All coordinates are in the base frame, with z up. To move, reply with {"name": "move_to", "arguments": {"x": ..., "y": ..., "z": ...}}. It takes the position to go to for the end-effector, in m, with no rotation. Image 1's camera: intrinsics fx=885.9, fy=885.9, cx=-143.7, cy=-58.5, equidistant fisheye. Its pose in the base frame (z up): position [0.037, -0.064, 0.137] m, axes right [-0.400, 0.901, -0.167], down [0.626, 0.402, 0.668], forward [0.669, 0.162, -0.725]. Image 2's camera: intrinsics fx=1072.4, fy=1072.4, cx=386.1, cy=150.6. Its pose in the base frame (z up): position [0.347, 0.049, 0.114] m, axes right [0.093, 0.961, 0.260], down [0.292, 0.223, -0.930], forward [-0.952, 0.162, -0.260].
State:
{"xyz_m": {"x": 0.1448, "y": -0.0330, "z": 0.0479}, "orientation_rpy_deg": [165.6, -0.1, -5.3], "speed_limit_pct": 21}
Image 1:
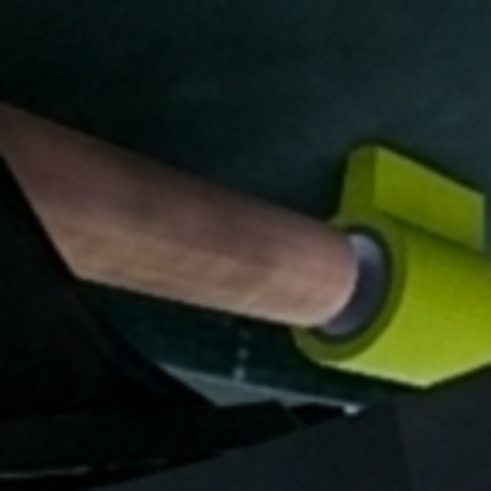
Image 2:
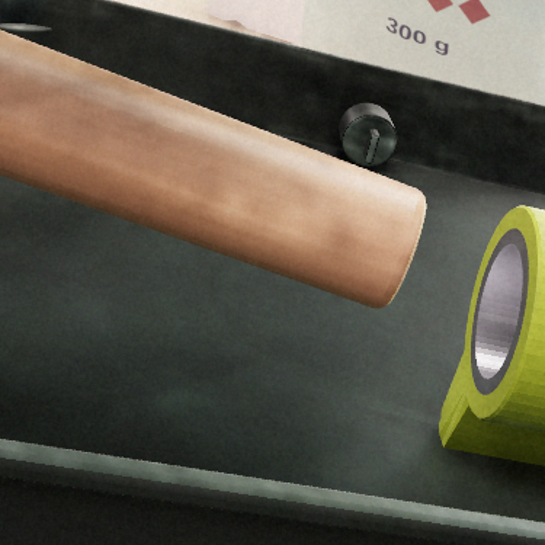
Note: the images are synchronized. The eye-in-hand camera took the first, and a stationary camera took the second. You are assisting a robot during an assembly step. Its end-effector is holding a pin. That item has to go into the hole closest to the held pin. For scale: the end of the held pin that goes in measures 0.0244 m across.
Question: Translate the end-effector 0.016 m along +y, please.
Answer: {"name": "move_to", "arguments": {"x": 0.1448, "y": -0.0170, "z": 0.0479}}
